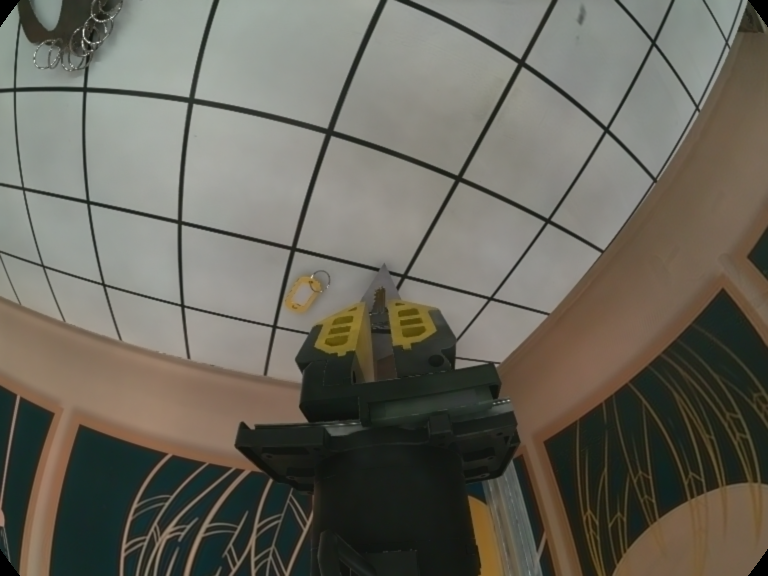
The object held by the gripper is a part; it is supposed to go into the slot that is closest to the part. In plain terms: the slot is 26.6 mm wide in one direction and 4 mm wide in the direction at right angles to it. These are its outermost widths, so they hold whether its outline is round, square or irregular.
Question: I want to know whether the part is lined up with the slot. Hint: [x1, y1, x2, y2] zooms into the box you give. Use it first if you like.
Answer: [310, 220, 430, 340]
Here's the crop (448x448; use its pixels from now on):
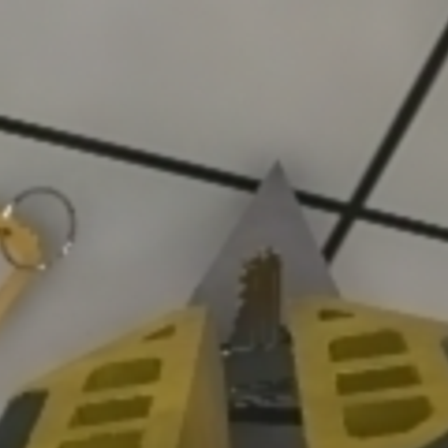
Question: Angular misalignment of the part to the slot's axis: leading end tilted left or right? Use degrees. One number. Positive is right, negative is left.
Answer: 0
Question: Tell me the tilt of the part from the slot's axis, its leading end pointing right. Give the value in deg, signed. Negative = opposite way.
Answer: 0
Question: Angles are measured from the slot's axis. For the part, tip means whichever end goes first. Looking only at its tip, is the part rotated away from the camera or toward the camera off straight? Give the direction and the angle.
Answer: Away from the camera, 17°
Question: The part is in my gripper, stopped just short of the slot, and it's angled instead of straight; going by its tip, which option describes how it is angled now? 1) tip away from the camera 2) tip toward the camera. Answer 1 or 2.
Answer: 1
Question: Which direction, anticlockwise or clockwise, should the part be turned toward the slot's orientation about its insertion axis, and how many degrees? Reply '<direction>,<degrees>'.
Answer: clockwise,14
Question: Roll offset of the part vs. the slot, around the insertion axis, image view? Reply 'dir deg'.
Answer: ccw 14
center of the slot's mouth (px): [258, 415]
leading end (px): [259, 400]
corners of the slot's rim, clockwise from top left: [186, 403], [332, 409], [332, 426], [184, 420]
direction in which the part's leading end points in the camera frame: [-0.01, 0.51, 0.86]
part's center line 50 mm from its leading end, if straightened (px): [259, 180]
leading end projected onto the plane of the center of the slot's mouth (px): [259, 417]
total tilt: 17°
